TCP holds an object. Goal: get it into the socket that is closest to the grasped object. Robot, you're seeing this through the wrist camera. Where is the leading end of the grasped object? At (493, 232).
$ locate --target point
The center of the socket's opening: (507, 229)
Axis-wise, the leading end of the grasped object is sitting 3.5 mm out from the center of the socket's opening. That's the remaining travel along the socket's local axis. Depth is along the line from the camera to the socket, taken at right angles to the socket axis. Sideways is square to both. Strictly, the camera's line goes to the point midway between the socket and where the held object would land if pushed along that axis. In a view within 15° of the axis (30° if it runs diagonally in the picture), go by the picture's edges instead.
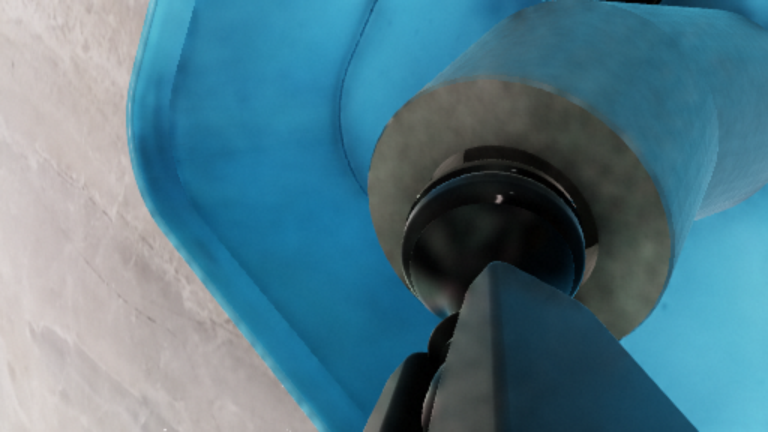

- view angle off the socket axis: 38°
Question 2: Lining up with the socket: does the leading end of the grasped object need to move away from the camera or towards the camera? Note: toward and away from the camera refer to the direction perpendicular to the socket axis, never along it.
away
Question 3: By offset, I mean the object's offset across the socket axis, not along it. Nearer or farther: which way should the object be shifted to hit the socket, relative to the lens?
Farther
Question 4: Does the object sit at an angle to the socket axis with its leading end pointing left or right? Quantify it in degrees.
left, 18°
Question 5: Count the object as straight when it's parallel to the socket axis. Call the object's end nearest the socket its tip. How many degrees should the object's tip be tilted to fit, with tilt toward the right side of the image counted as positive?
18°
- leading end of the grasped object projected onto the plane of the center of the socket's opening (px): (504, 217)
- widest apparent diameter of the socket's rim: 186 px
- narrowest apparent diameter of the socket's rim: 147 px
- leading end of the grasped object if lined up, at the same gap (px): (495, 244)
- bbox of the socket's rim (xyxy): [424, 145, 598, 305]
